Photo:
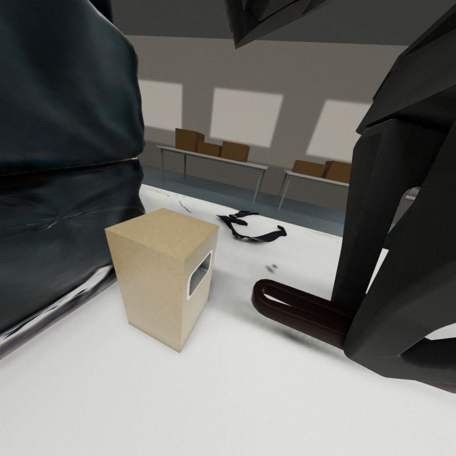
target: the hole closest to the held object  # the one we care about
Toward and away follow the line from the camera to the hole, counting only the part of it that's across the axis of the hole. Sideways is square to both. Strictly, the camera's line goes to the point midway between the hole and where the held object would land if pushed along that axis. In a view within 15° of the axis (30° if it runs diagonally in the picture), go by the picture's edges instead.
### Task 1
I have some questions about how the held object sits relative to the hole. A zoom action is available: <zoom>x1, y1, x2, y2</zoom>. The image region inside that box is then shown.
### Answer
<zoom>140, 160, 420, 440</zoom>
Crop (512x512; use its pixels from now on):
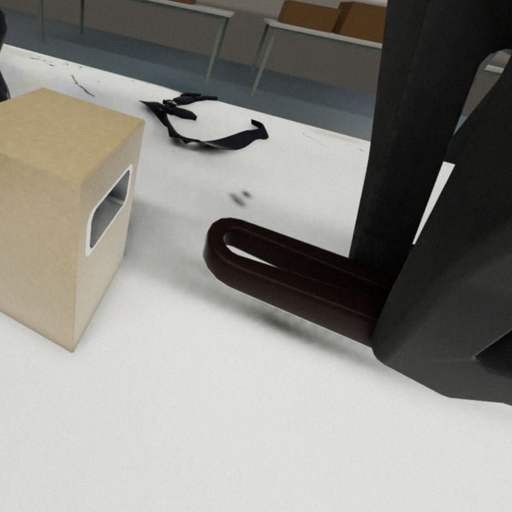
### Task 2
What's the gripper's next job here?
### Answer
It's lined up and straight, so guide it straight in.
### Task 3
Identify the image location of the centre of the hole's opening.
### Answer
[111, 206]
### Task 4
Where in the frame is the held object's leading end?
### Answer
[204, 238]
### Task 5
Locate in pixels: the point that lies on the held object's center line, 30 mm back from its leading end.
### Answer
[326, 286]
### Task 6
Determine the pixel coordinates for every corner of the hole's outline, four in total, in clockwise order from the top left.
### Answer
[130, 166], [125, 200], [89, 253], [92, 213]
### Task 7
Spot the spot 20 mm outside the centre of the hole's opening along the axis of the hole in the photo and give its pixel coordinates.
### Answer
[176, 233]
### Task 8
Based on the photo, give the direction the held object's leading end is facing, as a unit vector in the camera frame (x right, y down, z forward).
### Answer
[-0.93, -0.28, 0.22]
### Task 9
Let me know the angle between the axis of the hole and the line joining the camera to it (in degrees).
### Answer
73 degrees
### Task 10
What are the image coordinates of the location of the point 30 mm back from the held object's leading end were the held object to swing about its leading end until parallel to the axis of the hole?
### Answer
[325, 288]
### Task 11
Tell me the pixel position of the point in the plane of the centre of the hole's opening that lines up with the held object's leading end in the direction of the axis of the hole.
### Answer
[112, 200]
